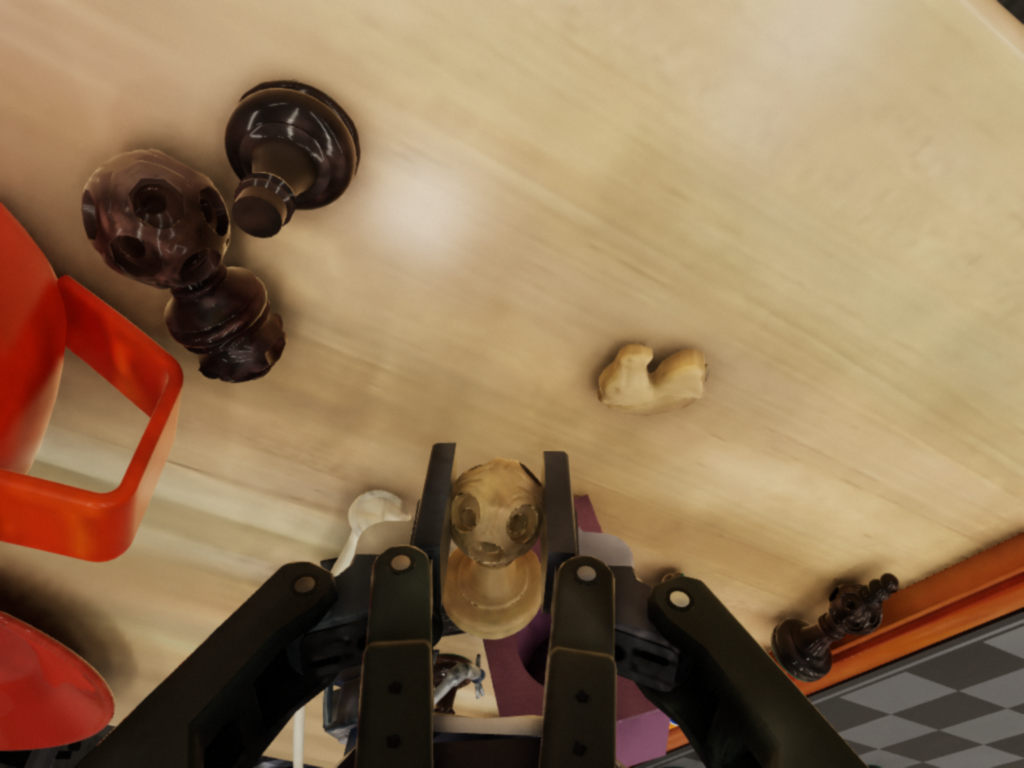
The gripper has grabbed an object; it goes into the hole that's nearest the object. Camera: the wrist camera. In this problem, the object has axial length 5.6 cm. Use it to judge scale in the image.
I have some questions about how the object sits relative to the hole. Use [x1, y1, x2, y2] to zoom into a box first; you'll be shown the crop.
[350, 438, 680, 768]
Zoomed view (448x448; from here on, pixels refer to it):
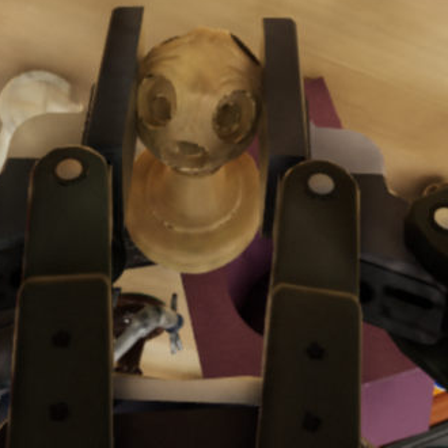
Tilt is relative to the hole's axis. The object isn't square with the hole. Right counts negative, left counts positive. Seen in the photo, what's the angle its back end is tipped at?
-9°
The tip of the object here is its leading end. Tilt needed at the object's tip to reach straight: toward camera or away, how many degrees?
Toward, 3°
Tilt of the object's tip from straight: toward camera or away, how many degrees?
Away, 3°
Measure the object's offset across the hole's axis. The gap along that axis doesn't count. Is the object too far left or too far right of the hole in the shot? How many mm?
Left, 20.5 mm
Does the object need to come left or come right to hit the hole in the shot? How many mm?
Right, 20.5 mm
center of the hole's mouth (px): [295, 273]
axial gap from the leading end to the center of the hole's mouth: 36.1 mm
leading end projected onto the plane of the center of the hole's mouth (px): [212, 279]
